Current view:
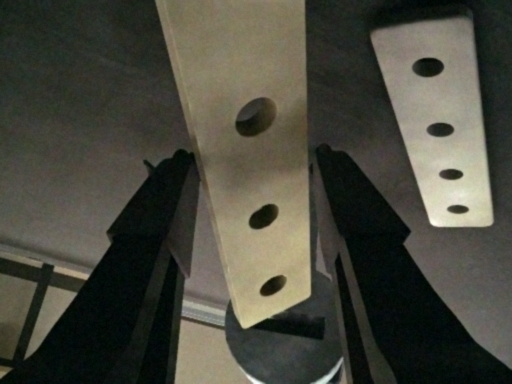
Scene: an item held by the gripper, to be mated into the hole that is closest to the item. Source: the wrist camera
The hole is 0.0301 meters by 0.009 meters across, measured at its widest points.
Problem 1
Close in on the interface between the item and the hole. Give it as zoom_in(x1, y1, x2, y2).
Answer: zoom_in(170, 90, 460, 380)
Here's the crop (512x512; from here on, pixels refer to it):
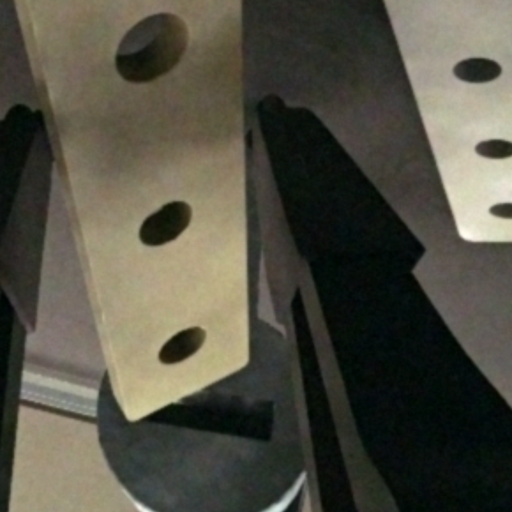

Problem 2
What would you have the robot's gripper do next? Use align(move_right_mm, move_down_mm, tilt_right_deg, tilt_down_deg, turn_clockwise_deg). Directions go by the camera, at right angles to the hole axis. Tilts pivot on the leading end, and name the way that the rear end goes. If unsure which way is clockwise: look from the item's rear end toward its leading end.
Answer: align(3.6, -0.7, 0, 15, 39)

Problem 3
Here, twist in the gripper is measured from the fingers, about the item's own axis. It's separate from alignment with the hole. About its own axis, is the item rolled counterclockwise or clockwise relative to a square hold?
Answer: Counterclockwise

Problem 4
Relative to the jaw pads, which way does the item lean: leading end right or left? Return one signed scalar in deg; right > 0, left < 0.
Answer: 2
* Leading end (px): x=183, y=382
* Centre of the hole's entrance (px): x=206, y=410
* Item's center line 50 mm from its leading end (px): x=165, y=230
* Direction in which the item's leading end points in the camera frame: [0.08, 0.65, 0.76]
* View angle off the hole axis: 13°

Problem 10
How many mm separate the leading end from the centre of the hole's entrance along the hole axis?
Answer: Unclear from nearly end-on: probably 15 to 39 mm. A side view would help.
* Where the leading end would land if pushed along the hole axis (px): x=190, y=414
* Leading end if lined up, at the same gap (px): x=201, y=378
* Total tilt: 15°
